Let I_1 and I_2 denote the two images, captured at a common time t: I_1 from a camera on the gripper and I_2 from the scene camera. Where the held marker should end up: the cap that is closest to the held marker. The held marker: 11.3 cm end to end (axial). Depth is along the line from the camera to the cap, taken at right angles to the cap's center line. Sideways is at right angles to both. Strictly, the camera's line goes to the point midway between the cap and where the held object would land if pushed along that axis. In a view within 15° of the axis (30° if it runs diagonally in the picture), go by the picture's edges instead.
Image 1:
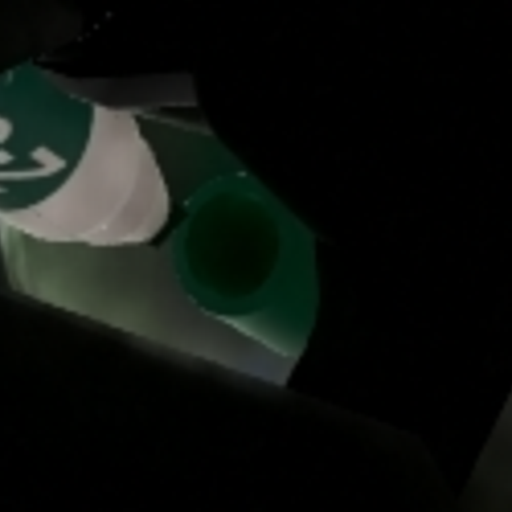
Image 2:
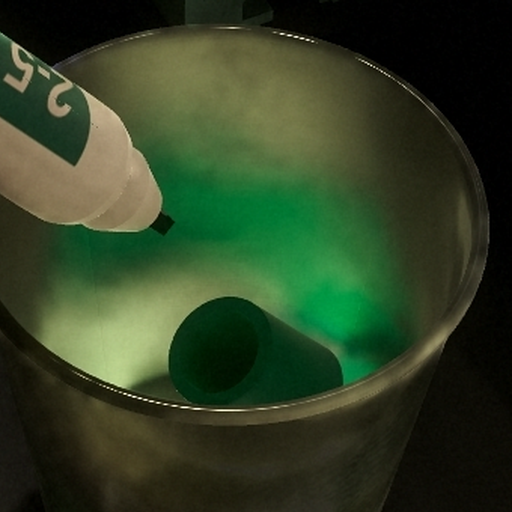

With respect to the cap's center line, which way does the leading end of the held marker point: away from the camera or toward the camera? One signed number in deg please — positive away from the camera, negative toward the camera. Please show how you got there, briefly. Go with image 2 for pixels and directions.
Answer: If it were straight, the held marker would be seen about 37° from end-on
It's seen about 41° from end-on
Its tail end leans 41 - 37 = 4° away from the camera, so its leading end points toward the camera
Final answer: -4
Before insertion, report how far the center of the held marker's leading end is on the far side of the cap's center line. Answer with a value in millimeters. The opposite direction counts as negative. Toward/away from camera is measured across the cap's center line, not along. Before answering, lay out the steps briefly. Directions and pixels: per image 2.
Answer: Image 2: leading end at [164, 222], cap at [218, 351]
Image 1: leading end at [172, 223], cap at [232, 243]
Let g be the gap along the axis, d the offset away from image 2's camera, and s the offset downward in image 2
s ≈ -9.7 mm
In image 2 it looks 15.8 mm out along the axis: 0.58 g + 0.82 d + 0.01 s = 15.8
In image 1 it looks 1.1 mm across the axis (down is positive): -1.0 d - 0.01 s = 1.1
Solving: g = 28.8 mm, d = -1.0 mm
Final answer: -1.0
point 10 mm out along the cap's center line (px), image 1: [191, 222]
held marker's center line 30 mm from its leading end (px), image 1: [26, 122]
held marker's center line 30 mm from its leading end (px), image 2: [36, 136]
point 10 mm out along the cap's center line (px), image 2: [184, 326]
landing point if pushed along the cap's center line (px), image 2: [264, 297]
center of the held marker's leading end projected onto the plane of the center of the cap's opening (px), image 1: [295, 288]
